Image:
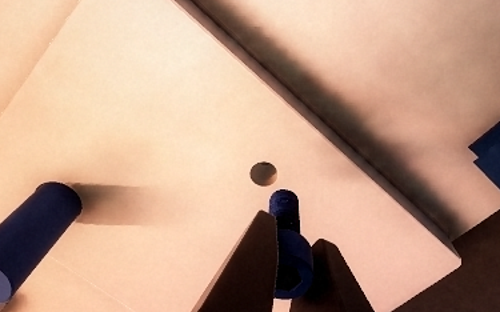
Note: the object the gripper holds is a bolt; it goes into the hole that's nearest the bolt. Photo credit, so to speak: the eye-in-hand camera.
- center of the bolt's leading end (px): x=283, y=200
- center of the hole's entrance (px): x=263, y=174
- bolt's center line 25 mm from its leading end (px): x=283, y=266
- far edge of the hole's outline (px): x=263, y=186
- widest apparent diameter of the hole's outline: 28 px
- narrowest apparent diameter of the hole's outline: 24 px
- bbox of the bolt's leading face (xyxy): [269, 187, 298, 212]
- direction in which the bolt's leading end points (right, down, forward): [0.06, -0.36, 0.93]
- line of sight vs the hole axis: 31 degrees
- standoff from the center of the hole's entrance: 17.6 mm
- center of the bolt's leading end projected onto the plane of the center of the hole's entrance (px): x=283, y=168
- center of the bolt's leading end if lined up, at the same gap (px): x=261, y=206
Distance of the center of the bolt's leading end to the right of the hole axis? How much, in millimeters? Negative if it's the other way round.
6.2
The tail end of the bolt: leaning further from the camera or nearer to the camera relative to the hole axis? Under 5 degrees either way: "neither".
neither
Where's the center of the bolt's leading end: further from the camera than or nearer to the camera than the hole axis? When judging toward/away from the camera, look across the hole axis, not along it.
nearer
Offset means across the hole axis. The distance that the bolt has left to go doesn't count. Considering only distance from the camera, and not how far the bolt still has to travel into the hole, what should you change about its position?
Move it farther from the camera
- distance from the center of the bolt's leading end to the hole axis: 6.6 mm
